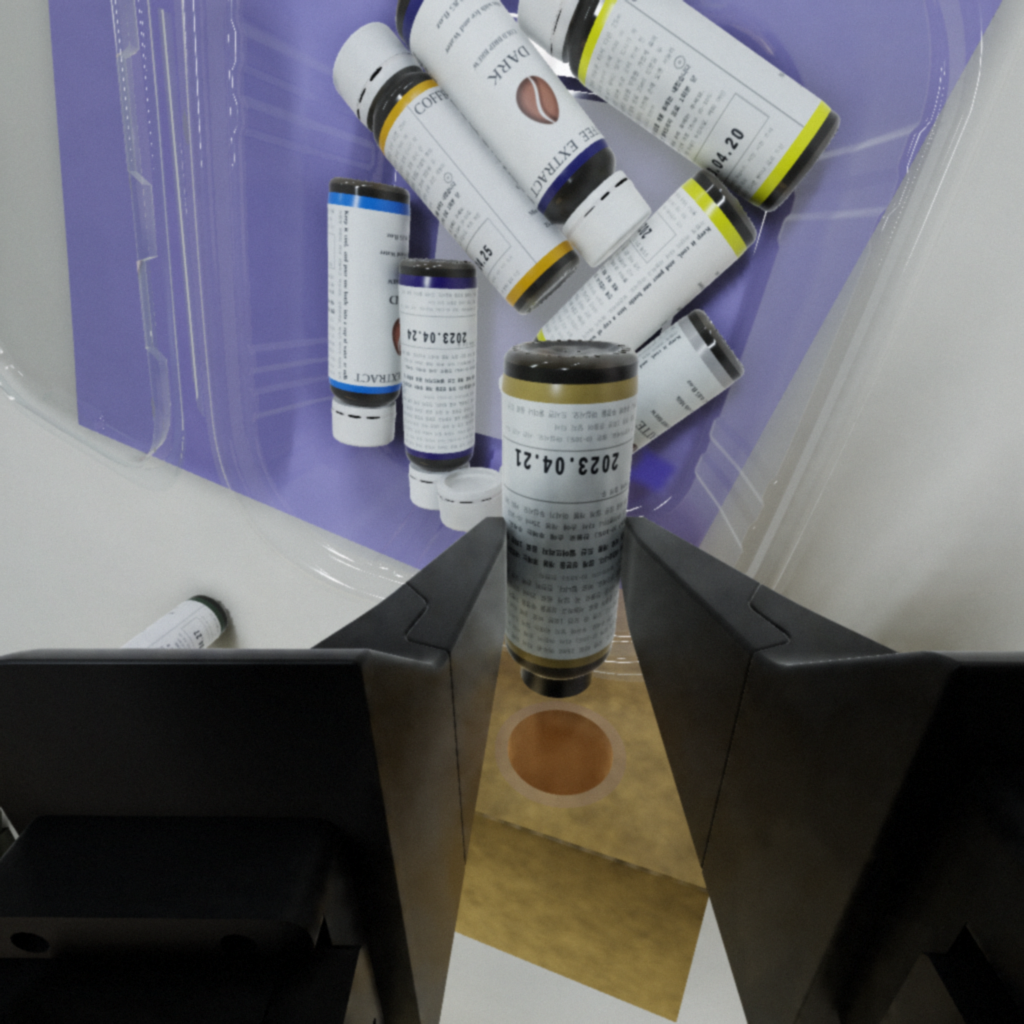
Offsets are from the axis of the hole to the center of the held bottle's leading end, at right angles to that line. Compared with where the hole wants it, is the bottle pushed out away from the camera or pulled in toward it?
Pulled in
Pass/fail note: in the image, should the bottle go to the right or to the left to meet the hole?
To the right
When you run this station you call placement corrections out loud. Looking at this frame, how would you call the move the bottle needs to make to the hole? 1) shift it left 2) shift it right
2
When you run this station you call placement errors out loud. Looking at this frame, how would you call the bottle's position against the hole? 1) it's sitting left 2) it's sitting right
1
